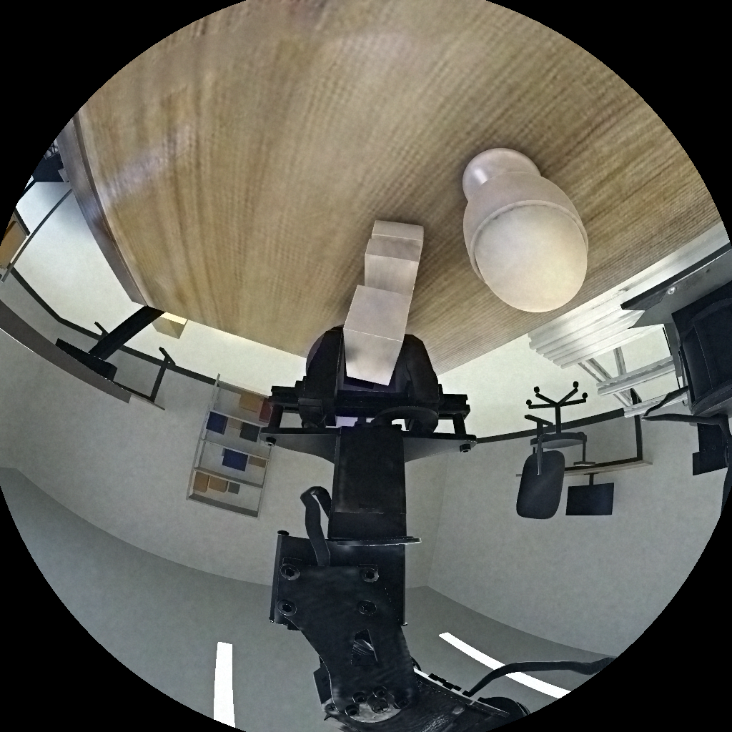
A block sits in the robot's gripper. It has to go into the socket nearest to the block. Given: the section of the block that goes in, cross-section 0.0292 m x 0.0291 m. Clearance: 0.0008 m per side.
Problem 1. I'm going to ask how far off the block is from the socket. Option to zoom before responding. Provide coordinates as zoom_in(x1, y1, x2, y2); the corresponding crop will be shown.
zoom_in(320, 300, 460, 440)
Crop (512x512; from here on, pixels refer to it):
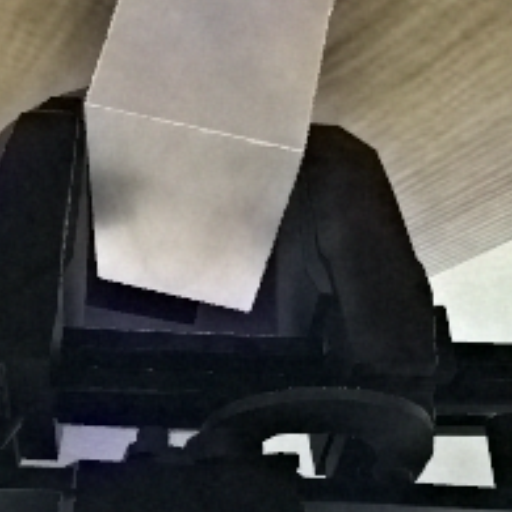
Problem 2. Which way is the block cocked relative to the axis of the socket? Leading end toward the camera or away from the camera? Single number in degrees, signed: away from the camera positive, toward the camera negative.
0
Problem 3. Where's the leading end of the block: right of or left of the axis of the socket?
Right
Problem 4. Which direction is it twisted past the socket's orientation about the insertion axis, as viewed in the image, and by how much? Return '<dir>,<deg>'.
clockwise,2
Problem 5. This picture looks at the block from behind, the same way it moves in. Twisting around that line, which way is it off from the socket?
Clockwise.
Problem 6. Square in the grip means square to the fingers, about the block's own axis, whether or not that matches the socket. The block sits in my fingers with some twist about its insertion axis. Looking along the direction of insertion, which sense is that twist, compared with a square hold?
Clockwise
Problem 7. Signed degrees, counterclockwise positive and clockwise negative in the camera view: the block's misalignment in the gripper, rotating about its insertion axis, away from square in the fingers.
-11°
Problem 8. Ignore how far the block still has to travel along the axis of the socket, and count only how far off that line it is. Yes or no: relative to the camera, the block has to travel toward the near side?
Yes
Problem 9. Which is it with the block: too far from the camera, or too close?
Too far from the camera, 1.6 mm.
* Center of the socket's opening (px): (129, 237)
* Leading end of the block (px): (190, 226)
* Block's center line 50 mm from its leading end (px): (209, 86)
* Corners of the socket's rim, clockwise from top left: (70, 154), (221, 181), (194, 325), (33, 295)
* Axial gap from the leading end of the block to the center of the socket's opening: 2.9 mm
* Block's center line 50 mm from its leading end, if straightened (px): (207, 88)
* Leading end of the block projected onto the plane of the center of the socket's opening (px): (189, 232)
